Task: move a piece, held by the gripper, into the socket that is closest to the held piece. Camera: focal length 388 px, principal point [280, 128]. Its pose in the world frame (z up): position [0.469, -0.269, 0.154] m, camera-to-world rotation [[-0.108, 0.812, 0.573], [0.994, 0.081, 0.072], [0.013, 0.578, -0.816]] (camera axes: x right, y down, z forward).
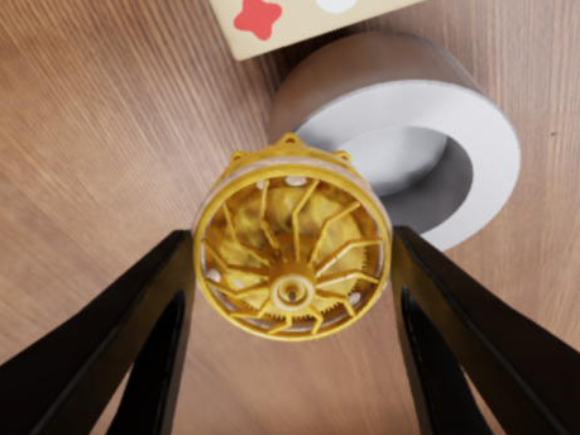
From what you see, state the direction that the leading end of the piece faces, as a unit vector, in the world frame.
[0.32, 0.06, -0.95]
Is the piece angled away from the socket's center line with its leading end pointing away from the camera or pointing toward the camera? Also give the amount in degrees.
Away, 19 degrees
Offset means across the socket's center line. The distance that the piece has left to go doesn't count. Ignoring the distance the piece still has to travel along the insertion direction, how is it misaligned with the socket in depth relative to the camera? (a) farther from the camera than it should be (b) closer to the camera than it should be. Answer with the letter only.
b
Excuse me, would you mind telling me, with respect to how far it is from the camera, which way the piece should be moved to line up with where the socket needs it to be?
Farther from the camera
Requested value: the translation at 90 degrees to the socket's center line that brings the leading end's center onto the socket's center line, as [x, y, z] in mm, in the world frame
[-1.9, 33.3, 0.0]
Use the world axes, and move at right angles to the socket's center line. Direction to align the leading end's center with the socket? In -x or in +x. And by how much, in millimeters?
-x, 1.9 mm
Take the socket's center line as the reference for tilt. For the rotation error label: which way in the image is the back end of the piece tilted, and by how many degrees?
Right, 3°
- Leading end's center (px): [290, 211]
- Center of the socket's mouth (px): [390, 191]
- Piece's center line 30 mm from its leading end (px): [291, 275]
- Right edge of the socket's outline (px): [473, 177]
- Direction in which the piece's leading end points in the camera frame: [0.01, -0.28, 0.96]
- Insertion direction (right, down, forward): [-0.01, -0.58, 0.82]
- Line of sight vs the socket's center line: 47 degrees
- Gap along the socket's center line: 10.0 mm
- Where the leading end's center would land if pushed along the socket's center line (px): [289, 188]
